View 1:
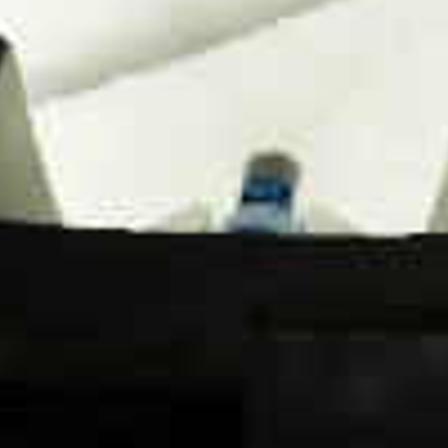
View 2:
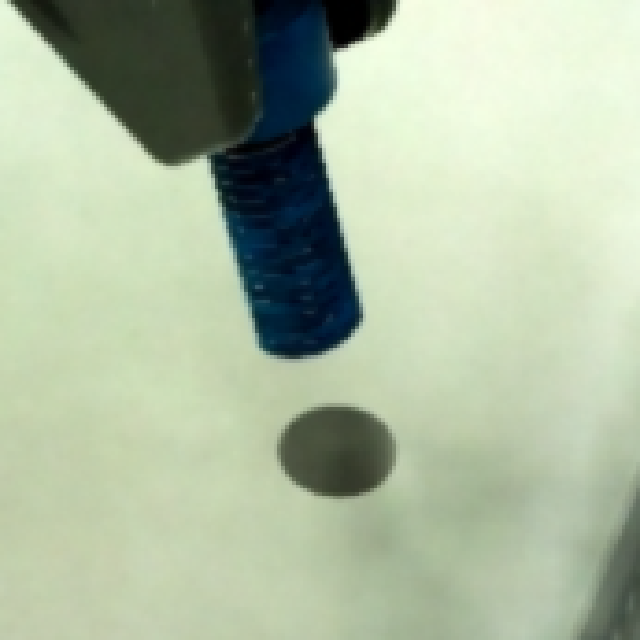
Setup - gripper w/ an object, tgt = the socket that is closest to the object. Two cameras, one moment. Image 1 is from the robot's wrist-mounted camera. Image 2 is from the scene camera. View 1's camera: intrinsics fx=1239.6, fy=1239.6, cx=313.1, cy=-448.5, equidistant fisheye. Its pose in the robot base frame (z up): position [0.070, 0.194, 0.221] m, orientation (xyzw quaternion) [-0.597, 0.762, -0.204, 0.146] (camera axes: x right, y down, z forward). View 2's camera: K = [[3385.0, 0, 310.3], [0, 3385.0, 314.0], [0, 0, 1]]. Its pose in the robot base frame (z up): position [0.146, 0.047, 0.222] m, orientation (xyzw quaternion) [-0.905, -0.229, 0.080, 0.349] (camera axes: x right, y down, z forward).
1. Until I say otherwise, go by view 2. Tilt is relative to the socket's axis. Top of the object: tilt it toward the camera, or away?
Toward

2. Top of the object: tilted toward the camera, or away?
Away

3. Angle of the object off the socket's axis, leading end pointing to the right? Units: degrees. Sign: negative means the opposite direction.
+13

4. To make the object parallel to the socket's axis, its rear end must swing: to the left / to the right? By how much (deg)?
right, 13°

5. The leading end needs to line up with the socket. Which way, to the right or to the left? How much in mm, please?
right, 2.3 mm

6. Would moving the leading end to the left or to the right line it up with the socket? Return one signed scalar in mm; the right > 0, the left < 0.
+2.3

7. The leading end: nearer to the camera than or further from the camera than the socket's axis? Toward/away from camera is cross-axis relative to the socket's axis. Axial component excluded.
further

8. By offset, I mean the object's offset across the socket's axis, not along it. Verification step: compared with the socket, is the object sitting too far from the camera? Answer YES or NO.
YES

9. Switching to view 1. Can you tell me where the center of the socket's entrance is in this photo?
[271, 175]

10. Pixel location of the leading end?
[266, 198]

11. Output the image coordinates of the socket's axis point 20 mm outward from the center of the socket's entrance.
[269, 175]

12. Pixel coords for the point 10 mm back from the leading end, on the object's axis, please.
[263, 221]

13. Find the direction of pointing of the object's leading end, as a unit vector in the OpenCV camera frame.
[0.01, 0.18, 0.98]

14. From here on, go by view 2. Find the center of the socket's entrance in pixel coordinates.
[338, 450]

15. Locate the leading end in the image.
[310, 328]

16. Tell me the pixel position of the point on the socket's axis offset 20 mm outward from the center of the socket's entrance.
[343, 274]

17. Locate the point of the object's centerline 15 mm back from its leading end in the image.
[269, 161]

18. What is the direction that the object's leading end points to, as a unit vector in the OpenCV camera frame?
[0.20, 0.81, 0.55]

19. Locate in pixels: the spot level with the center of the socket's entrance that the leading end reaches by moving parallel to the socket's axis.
[308, 422]

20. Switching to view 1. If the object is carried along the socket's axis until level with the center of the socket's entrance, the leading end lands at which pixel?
[267, 197]
